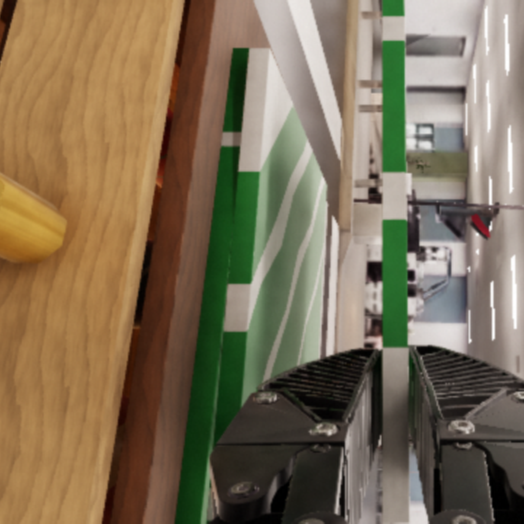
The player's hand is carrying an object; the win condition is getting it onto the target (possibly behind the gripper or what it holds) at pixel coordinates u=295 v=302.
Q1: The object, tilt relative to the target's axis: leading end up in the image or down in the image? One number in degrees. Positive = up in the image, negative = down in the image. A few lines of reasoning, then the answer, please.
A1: Leading end at (387, 272)
10 mm back along its center line: (413, 272)
If it were straight, that would be at (413, 272)
The difference has a component of 0.4 px up in the image
At about 2.56 px/mm, that's 0.4 / 2.56 = 0.2 mm
Its back end leans asin(0.2 / 10) = 1° that way, so its leading end points down in the image
=> -1
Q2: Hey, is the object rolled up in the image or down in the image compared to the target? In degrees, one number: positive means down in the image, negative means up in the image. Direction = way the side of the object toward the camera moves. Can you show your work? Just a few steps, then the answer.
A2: Across its leading end, its midline runs from (387, 95) to (388, 476)
Matched to the target, that would run from (387, 99) to (388, 477)
So it's rolled about 2° down in the image
=> 2
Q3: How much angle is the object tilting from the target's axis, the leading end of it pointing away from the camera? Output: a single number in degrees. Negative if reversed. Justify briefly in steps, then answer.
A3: If it were straight, the object would be seen about 87° from end-on
It's seen about 88° from end-on
Its back end leans 88 - 87 = 1° away from the camera, so its leading end points toward the camera
=> -1
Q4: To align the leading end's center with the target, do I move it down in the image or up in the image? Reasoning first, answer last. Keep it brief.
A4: Leading end at (387, 272), target at (295, 302)
Gap along the axis ≈ 37.8 mm
Pushed straight on, it lands at (291, 271)
Its miss has a component of 30.8 px up in the image
Scale that way ≈ 2.51 px/mm
Offset = 30.8 / 2.51 = 12.3 mm
=> Down
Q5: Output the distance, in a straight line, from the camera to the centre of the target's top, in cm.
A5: 22.0 cm
